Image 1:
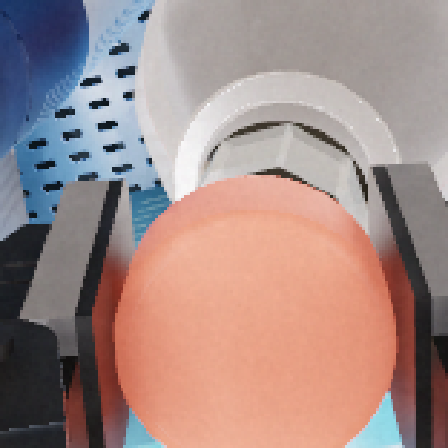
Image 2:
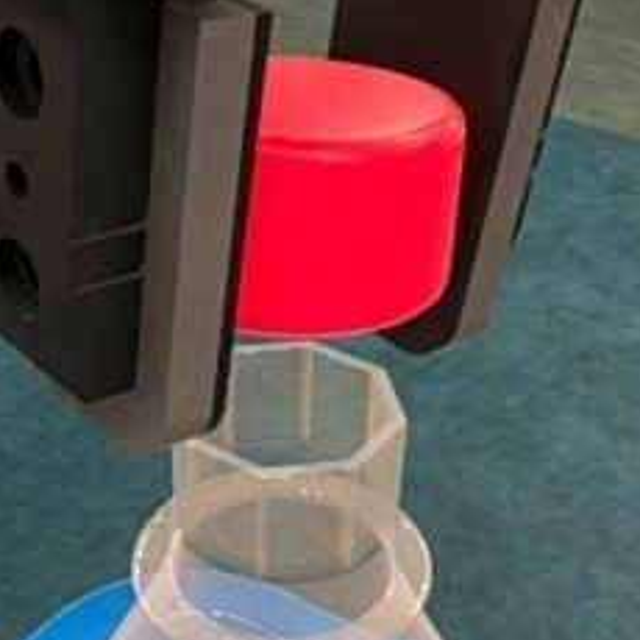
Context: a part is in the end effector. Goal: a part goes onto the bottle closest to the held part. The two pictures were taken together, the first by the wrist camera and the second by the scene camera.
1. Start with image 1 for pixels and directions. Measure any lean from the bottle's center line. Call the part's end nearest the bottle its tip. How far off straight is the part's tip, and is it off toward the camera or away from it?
7°, away from the camera
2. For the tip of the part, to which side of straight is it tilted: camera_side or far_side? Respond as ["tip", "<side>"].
["tip", "far_side"]
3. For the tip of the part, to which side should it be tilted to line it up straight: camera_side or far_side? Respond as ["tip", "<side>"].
["tip", "camera_side"]
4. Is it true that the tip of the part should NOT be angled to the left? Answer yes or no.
yes
